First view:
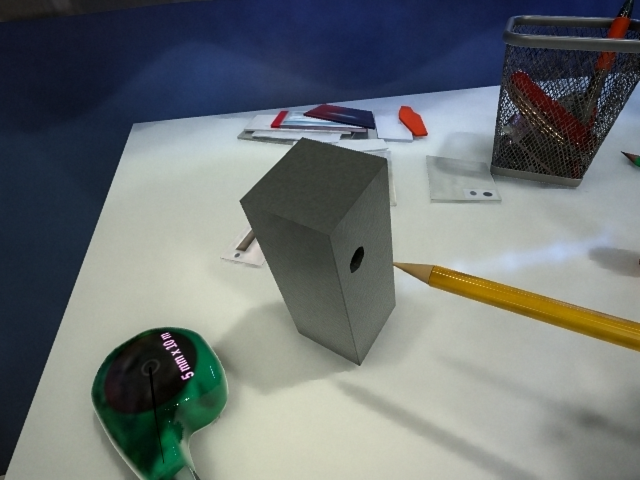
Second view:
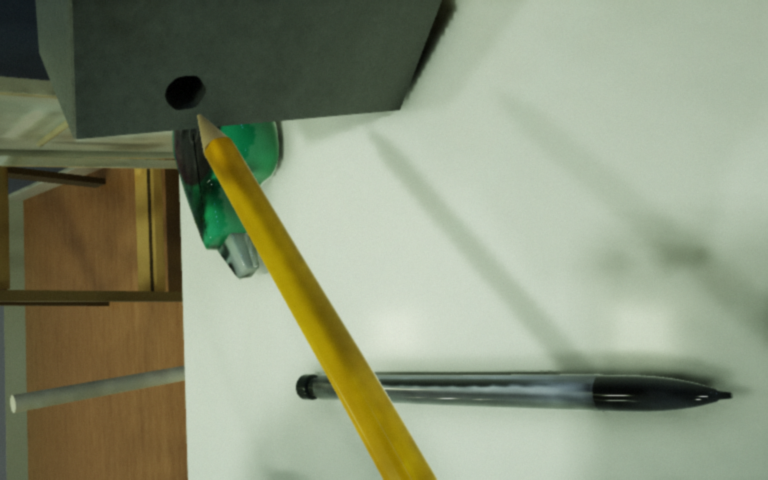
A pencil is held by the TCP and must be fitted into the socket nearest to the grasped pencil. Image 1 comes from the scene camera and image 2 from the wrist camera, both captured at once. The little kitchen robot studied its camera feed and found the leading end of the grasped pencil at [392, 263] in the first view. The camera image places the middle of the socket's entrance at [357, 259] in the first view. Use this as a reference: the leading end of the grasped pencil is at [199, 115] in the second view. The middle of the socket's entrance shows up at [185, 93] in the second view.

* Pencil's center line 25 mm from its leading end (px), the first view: [466, 285]
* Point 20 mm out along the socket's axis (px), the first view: [408, 280]
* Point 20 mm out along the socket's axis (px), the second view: [215, 144]
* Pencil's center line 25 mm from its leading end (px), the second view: [237, 181]
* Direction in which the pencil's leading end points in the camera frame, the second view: [-0.49, -0.67, 0.57]
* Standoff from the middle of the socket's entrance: 0.013 m
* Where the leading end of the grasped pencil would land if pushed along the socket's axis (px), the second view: [180, 83]
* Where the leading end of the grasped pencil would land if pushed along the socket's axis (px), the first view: [360, 251]
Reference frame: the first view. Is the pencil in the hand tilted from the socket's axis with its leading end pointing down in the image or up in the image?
Down
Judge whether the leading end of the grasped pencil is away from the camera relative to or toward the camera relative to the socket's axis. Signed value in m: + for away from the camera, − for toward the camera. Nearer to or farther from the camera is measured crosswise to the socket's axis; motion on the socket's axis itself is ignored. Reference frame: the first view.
0.000
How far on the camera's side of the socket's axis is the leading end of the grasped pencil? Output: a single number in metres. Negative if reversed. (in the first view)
0.000
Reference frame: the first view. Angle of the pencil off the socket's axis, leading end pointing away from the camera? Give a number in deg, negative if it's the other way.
-0.5
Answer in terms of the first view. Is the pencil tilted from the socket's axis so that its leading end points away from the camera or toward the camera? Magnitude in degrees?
Toward, 0.5°
